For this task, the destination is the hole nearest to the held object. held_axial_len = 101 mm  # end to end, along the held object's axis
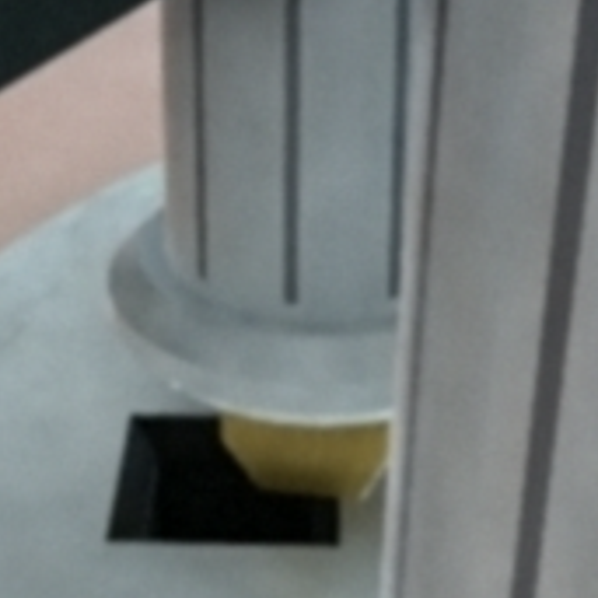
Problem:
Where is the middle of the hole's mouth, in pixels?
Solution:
(229, 476)
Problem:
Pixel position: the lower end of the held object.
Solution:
(319, 467)
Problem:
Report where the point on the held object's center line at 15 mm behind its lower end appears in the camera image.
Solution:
(321, 271)
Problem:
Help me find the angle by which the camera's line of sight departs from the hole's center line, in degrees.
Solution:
55
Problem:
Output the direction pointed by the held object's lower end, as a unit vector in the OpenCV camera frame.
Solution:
[0.01, 0.79, 0.61]
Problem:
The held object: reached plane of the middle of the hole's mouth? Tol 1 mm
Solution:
Yes
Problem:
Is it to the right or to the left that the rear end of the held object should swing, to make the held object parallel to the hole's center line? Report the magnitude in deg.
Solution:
0 degrees
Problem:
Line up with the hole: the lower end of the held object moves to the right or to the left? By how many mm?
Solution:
6.1 mm left
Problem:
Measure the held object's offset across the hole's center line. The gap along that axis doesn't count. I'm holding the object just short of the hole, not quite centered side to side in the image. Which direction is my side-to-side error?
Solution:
Rightward.
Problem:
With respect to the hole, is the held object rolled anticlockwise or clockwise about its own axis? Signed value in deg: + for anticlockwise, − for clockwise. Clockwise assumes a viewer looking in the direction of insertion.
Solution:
-9
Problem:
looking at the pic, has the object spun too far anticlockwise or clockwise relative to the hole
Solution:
clockwise
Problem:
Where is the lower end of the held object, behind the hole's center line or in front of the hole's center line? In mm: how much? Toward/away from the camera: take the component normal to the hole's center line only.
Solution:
0.2 mm behind
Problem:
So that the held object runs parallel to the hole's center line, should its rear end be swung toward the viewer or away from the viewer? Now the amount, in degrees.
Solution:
0 degrees
